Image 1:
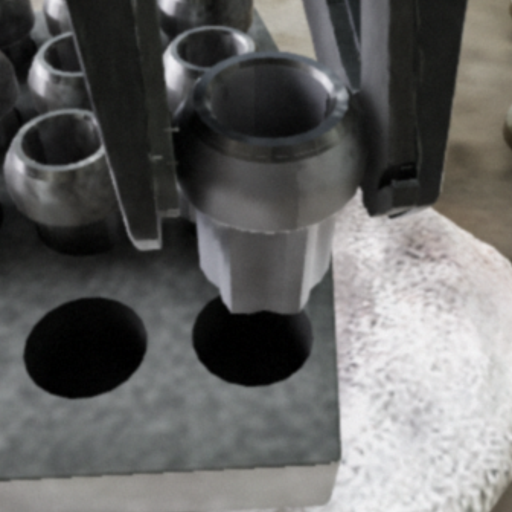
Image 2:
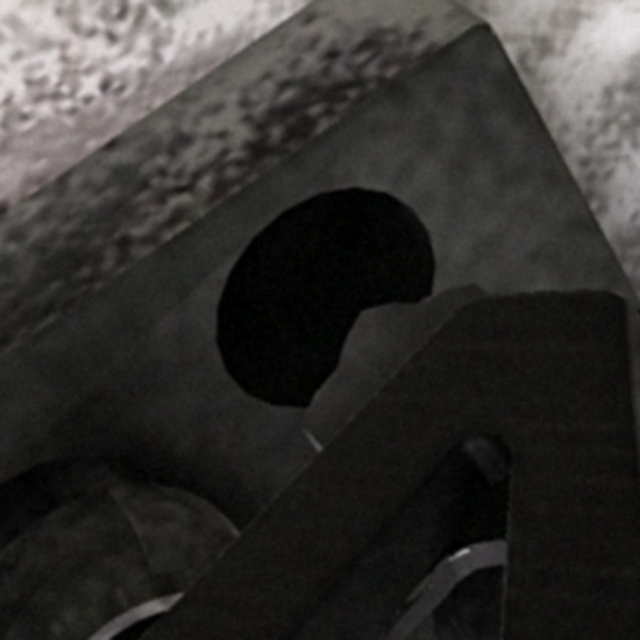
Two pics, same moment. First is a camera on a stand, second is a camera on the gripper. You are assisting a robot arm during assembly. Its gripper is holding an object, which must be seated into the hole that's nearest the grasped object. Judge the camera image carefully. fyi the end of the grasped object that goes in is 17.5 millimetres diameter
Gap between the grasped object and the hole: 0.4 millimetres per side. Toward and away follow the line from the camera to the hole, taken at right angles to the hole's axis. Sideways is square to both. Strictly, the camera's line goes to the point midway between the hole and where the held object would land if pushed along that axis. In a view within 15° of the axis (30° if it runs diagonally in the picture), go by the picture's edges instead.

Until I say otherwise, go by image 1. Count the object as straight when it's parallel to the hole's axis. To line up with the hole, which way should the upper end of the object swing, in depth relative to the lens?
Away from the lens
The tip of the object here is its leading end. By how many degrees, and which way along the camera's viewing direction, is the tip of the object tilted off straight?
2° away from the camera
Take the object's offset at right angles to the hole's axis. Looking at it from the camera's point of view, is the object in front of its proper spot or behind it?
behind
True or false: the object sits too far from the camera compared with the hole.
True
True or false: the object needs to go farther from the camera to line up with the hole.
False
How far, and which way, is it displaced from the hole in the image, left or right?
1.5 mm right
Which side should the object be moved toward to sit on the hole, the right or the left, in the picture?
left
